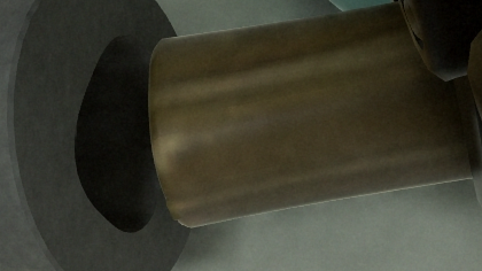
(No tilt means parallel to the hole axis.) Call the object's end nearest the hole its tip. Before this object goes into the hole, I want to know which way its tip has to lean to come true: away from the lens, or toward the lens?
Away from the lens

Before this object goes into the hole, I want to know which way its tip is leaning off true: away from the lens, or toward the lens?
Toward the lens

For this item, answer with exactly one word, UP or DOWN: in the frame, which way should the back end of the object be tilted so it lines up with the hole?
DOWN

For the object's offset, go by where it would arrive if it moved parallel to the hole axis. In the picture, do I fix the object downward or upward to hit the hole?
Fix it upward in the picture.

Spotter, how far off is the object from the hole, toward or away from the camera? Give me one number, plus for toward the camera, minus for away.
-1.6 mm

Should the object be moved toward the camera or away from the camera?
toward the camera
